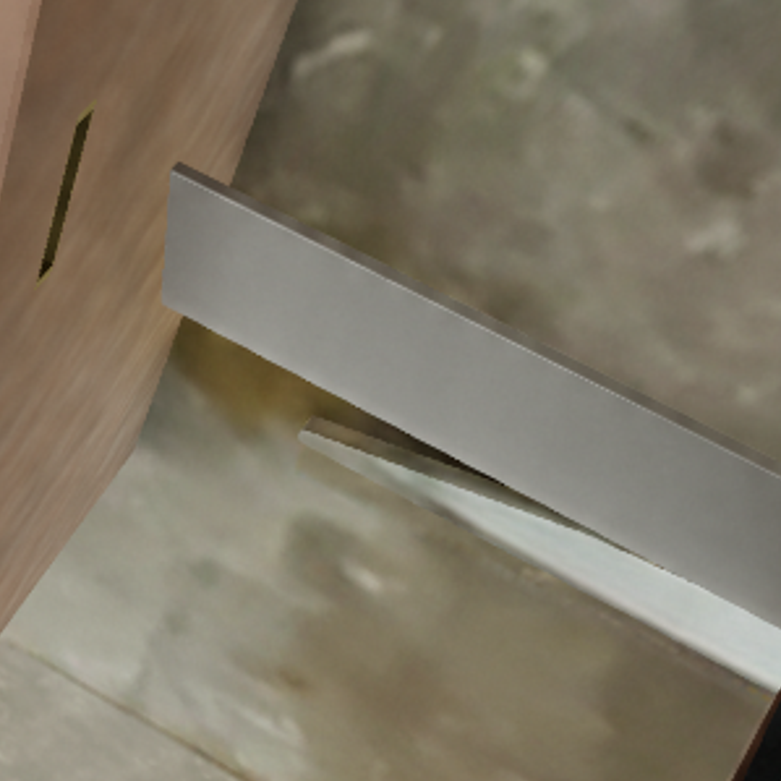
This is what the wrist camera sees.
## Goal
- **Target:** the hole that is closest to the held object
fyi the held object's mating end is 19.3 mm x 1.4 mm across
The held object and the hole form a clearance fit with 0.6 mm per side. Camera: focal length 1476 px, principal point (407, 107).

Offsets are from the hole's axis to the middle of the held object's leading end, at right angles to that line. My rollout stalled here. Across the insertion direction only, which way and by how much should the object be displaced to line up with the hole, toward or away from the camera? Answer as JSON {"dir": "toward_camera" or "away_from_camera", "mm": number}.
{"dir": "toward_camera", "mm": 5}
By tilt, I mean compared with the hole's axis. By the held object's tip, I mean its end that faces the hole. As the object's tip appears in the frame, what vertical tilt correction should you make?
Tip tilted up
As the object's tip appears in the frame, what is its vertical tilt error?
Tip tilted down
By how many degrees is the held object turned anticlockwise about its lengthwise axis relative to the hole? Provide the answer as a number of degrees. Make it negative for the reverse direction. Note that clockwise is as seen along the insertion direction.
6
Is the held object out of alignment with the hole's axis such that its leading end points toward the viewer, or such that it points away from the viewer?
Away
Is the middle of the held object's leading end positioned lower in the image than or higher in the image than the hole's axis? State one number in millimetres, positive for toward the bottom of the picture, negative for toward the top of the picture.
-2
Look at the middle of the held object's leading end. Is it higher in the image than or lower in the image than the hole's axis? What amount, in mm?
2 mm higher
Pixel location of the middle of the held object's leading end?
(166, 233)
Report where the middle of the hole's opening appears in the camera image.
(64, 199)
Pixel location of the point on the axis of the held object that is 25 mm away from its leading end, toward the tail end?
(413, 364)
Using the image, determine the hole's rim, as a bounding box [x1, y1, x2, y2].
[37, 108, 93, 282]
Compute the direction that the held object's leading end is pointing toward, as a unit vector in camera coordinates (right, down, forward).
[-0.88, -0.43, 0.20]
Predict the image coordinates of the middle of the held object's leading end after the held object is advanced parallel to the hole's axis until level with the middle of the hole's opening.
(88, 189)
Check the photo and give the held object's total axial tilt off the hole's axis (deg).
7
